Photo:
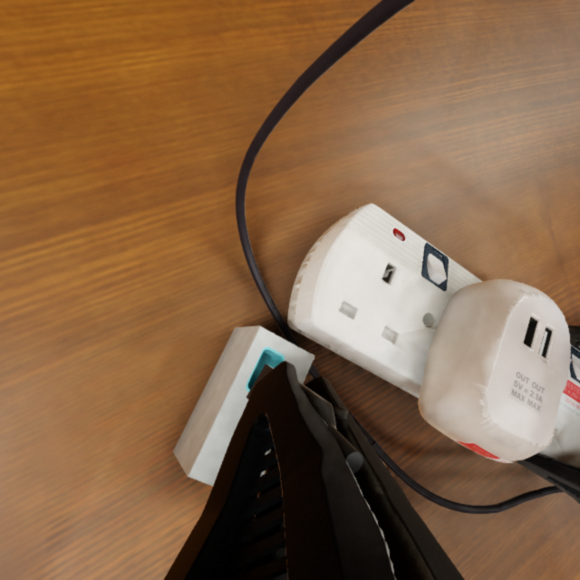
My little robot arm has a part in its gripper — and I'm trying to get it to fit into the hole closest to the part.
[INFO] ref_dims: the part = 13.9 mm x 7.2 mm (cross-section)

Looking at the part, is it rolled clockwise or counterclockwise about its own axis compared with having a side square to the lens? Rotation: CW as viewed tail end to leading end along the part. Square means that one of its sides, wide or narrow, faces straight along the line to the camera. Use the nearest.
Counterclockwise
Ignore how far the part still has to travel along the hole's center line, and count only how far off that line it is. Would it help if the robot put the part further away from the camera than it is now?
Yes
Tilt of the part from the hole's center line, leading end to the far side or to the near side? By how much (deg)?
Near side, 5.2°
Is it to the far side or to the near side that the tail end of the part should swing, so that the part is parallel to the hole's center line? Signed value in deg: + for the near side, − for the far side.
5.2
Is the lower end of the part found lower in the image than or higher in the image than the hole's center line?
Lower
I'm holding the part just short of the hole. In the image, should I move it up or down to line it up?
up
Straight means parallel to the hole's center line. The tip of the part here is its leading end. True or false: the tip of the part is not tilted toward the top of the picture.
False
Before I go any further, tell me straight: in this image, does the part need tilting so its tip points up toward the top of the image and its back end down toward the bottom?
No
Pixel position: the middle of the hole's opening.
(265, 372)
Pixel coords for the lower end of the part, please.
(261, 383)
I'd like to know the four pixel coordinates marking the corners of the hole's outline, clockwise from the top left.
(265, 347), (284, 357), (266, 397), (246, 387)
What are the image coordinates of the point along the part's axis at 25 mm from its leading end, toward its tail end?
(296, 413)
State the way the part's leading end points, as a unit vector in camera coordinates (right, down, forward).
[-0.43, -0.11, 0.90]
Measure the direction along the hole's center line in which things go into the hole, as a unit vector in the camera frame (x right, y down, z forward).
[-0.40, 0.10, 0.91]
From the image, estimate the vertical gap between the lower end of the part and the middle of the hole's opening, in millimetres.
12 mm
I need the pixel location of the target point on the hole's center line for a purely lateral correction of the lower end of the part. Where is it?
(278, 375)
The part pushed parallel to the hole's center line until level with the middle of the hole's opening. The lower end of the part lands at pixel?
(249, 379)
